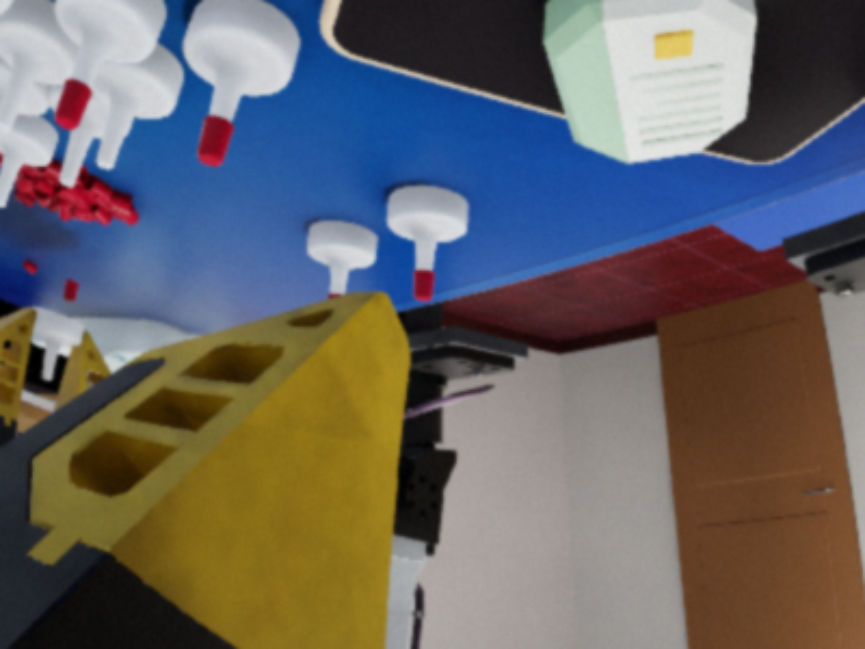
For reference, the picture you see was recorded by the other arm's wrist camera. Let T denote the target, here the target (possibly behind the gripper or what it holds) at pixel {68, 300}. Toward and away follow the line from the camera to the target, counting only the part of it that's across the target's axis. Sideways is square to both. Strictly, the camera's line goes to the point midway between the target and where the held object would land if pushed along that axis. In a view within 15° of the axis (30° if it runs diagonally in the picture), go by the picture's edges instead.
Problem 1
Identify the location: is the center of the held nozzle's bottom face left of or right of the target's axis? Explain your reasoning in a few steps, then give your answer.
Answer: Leading end at (58, 316), target at (68, 300)
Gap along the axis ≈ 10.7 mm
Pushed straight on, it lands at (61, 298)
Its miss has a component of 7.0 px left
Scale that way ≈ 1.71 px/mm
Offset = 7.0 / 1.71 = 4.1 mm
So: left
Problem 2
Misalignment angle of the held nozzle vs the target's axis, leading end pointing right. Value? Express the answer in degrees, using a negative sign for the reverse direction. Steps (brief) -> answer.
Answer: Leading end at (58, 316)
30 mm back along its center line: (48, 369)
If it were straight, that would be at (49, 369)
The difference has a component of 0.9 px left
At about 1.76 px/mm, that's 0.9 / 1.76 = 0.5 mm
Its tail end leans asin(0.5 / 30) = 1° that way, so its leading end points right
So: 1
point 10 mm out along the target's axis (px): (65, 317)
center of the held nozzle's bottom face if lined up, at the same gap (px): (65, 318)
